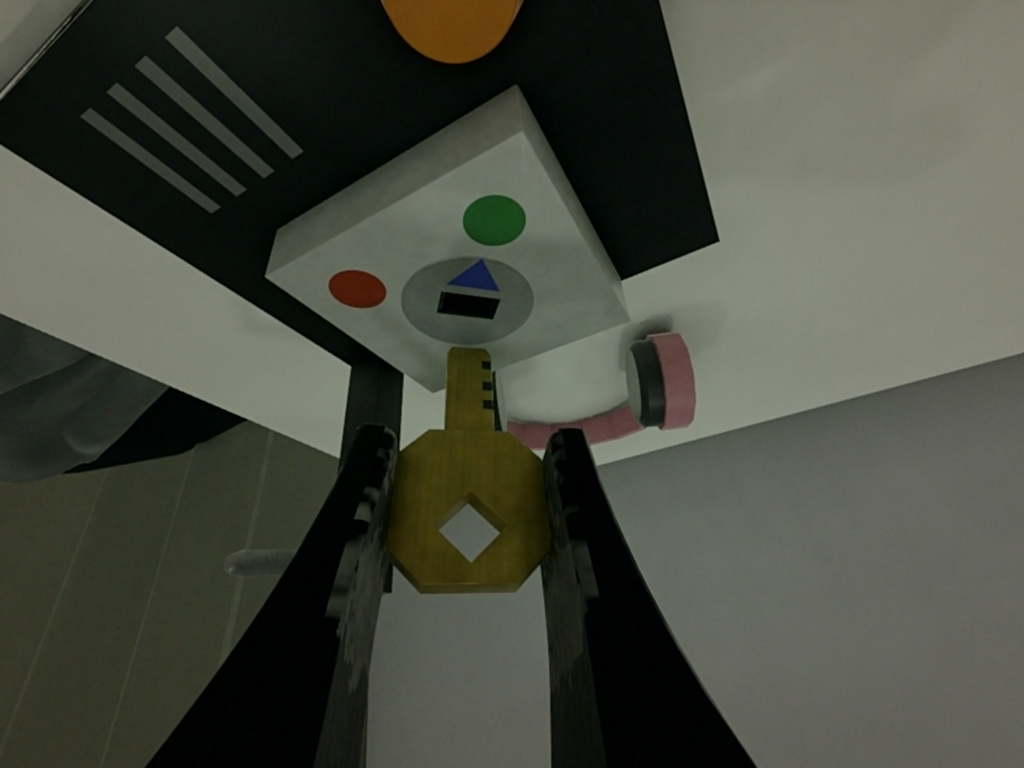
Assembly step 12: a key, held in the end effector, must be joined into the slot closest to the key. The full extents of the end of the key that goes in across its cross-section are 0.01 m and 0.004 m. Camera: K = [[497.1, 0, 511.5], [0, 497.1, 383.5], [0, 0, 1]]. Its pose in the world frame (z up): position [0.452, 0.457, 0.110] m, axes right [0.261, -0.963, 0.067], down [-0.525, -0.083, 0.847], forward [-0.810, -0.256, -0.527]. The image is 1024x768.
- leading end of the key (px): (468, 349)
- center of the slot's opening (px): (468, 306)
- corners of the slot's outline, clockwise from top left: (443, 293), (497, 300), (491, 317), (439, 311)
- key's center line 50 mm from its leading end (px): (469, 564)
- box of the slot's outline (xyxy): [439, 293, 497, 317]
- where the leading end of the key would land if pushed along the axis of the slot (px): (467, 328)
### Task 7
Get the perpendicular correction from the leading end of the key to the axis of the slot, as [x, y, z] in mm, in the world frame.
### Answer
[7.8, 1.4, 0.0]
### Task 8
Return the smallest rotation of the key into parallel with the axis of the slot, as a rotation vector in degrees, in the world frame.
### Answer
[2, -7, 0]
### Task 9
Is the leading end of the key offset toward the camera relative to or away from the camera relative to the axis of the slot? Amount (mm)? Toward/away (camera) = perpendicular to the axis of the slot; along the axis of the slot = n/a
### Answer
away, 7.9 mm
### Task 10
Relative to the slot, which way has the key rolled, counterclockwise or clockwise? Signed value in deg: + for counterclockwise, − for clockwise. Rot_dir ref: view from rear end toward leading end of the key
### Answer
5.9
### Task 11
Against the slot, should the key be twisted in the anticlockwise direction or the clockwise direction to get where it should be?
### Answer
clockwise
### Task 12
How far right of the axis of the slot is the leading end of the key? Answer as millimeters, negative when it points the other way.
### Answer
-0.2
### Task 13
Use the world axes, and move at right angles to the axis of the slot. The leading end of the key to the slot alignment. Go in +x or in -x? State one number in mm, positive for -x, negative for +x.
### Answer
-7.8
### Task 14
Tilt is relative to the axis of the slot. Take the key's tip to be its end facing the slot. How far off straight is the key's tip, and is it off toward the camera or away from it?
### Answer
7.3°, away from the camera
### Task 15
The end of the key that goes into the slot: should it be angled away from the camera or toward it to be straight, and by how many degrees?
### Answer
Toward the camera, 7.3°
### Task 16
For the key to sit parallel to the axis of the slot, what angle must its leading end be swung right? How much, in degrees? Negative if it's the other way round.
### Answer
-0.8
